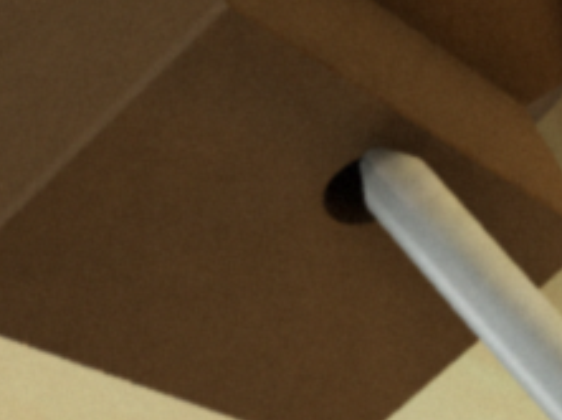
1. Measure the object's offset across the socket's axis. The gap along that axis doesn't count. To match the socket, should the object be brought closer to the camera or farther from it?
Farther

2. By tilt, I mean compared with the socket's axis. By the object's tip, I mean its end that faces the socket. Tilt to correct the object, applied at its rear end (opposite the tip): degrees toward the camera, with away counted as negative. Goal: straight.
-2°

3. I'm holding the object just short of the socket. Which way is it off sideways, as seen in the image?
Right.

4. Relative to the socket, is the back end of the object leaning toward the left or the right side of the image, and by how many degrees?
Toward the right side, 9 degrees

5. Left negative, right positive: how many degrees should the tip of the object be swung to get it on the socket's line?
9°
